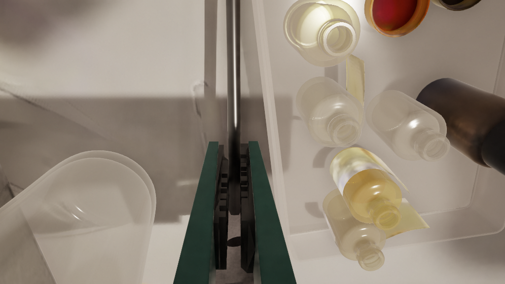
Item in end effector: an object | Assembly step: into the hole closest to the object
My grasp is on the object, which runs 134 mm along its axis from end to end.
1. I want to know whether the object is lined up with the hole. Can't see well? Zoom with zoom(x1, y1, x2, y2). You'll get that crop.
zoom(170, 150, 280, 260)
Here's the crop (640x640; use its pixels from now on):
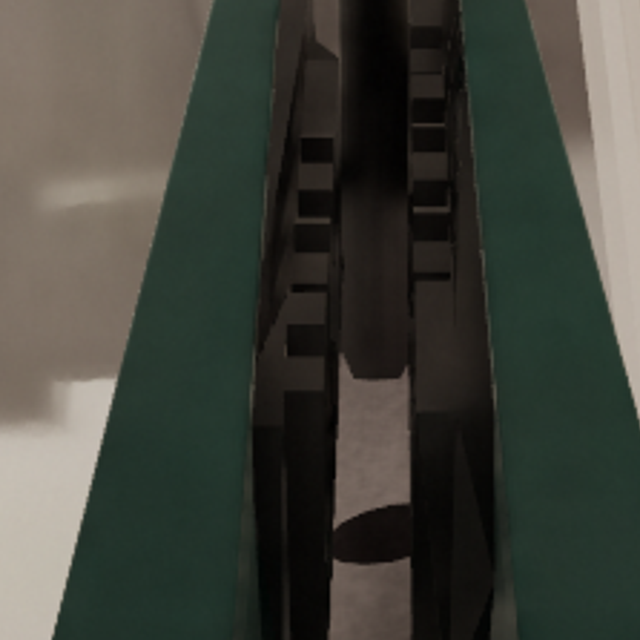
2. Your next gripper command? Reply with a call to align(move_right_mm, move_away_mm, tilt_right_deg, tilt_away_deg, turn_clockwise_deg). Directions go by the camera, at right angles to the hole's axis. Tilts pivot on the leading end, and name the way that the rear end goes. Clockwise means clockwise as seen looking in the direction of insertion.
align(-1.2, -7.6, -9, -8, 0)
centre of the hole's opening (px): (390, 533)
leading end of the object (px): (377, 377)
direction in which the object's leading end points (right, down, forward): [-0.01, 0.96, 0.29]
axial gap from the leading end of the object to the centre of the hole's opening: 9.0 mm
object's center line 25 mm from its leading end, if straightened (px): (327, 107)
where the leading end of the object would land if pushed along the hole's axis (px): (394, 465)
